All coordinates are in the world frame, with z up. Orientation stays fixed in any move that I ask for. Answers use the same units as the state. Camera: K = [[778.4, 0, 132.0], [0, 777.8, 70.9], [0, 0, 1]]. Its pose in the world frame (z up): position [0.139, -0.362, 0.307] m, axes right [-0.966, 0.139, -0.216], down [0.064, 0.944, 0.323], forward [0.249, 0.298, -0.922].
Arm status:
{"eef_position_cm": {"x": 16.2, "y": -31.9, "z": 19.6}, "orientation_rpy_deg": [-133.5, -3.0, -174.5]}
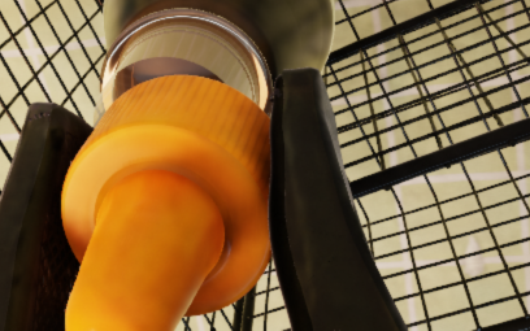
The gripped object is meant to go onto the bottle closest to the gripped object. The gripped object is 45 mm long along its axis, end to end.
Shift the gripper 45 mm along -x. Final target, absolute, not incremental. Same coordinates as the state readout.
{"x": 11.7, "y": -31.9, "z": 19.6}
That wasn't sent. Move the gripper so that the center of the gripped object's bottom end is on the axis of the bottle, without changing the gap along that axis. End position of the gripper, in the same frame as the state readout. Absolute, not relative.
{"x": 16.6, "y": -32.3, "z": 19.6}
